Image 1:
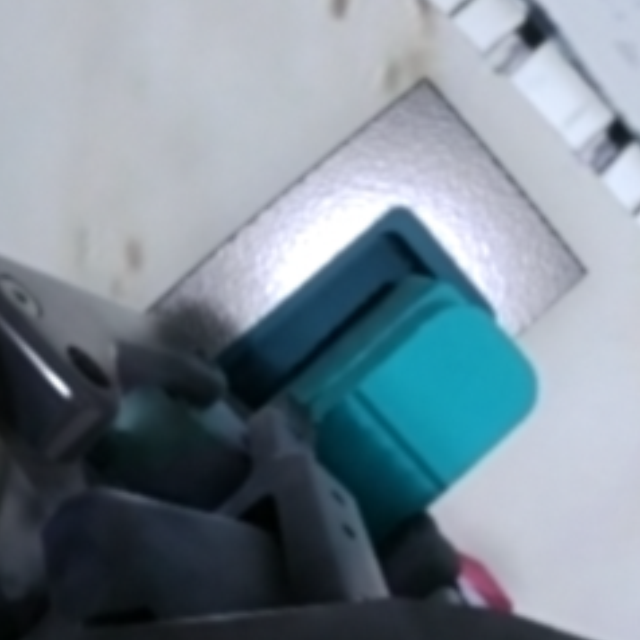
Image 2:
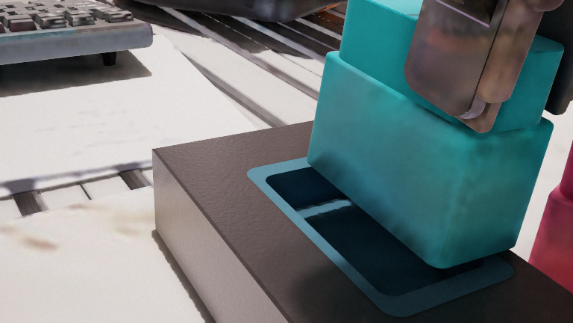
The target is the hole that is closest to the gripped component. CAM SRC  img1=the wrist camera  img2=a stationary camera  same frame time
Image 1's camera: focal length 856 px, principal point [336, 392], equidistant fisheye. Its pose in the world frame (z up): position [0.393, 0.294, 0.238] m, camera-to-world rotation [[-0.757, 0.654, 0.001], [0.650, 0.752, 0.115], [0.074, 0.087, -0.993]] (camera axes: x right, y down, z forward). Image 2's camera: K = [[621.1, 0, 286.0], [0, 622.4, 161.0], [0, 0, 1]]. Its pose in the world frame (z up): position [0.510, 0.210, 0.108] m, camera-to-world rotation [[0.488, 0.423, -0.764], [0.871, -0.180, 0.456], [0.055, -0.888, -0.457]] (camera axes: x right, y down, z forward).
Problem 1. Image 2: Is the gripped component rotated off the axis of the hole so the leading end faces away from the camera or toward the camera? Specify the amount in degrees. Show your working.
Leading end at [402, 199]
30 mm back along its center line: [425, 107]
If it were straight, that would be at [417, 107]
The difference has a component of 0.9 px away from the camera
At about 1.28 px/mm, that's 0.9 / 1.28 = 0.7 mm
Its rear end leans asin(0.7 / 30) = 1° that way, so its leading end points toward the camera
Final answer: Toward, 1 deg
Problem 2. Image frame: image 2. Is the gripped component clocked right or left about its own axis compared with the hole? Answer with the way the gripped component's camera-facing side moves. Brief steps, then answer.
Across its leading end, its midline runs from [341, 152] to [480, 258]
Matched to the hole, that would run from [343, 152] to [478, 259]
So it's rolled about 2° right
Final answer: Right
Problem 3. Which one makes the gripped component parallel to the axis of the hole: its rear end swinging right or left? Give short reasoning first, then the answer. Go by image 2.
Leading end at [402, 199]
30 mm back along its center line: [425, 107]
If it were straight, that would be at [417, 107]
The difference has a component of 7.6 px right
At about 3.61 px/mm, that's 7.6 / 3.61 = 2.1 mm
Its rear end leans asin(2.1 / 30) = 4° that way, so its leading end points left
Final answer: Left
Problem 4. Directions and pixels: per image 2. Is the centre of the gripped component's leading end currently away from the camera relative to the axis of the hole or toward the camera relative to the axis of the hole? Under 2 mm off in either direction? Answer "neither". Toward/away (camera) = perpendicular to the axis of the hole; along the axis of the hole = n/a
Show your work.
Leading end at [402, 199], hole at [366, 215]
Gap along the axis ≈ 4.0 mm
Pushed straight in, it lands at [400, 210]
Its miss has a component of 10.9 px away from the camera
Scale that way ≈ 1.7 px/mm
Offset = 10.9 / 1.7 = 6.4 mm
Final answer: Away
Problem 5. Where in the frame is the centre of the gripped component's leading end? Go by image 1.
[364, 396]
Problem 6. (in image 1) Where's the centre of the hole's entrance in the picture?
[340, 357]
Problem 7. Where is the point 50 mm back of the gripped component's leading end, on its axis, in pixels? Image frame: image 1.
[395, 435]
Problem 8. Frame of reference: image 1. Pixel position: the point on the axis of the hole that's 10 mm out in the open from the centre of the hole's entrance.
[343, 359]
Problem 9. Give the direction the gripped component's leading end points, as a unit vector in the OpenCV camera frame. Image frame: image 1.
[-0.10, -0.16, 0.98]
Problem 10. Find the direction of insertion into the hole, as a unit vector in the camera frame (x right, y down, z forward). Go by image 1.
[-0.07, -0.09, 0.99]
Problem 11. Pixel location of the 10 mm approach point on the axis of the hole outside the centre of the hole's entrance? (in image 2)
[369, 186]
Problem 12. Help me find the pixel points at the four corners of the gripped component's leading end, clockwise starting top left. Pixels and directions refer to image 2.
[301, 159], [378, 147], [521, 246], [436, 272]
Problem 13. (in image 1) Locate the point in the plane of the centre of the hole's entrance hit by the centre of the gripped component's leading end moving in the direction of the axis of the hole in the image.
[363, 394]
